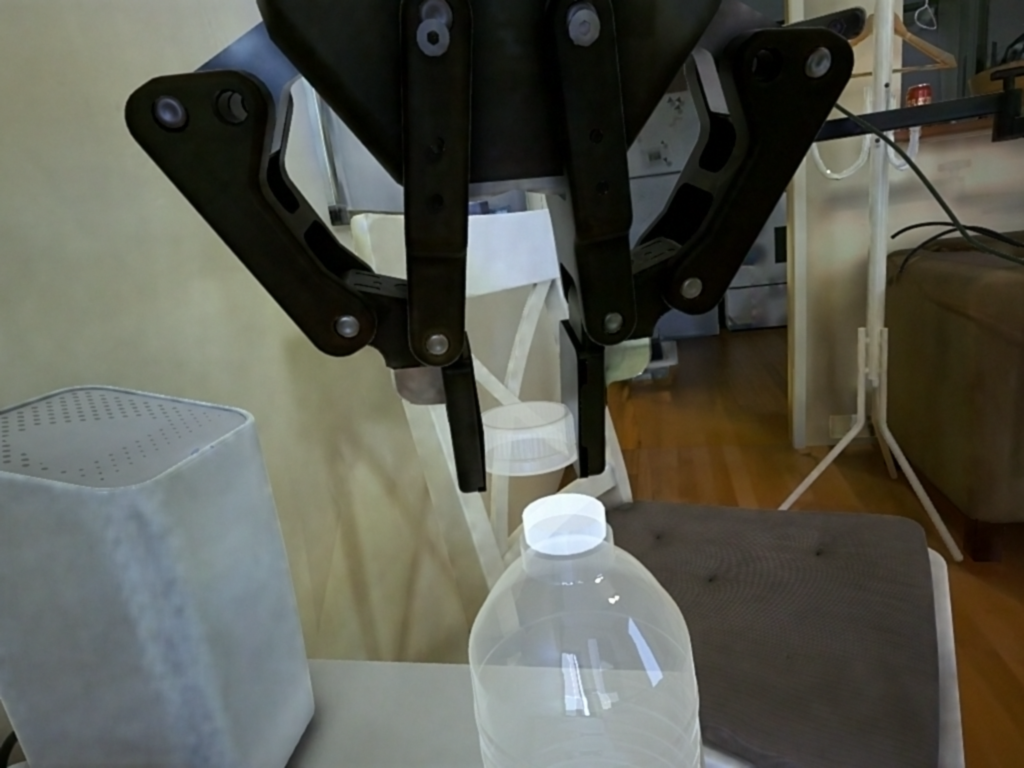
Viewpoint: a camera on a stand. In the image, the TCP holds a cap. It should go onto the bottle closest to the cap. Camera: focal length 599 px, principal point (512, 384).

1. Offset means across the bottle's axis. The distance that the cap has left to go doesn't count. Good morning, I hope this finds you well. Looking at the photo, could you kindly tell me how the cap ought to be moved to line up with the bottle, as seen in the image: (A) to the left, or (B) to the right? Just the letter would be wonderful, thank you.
B
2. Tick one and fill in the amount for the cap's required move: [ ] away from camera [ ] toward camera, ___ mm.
Toward camera, 3.9 mm
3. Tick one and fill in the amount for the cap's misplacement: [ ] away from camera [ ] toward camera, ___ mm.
Away from camera, 3.9 mm
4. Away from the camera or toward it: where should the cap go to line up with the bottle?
Toward it
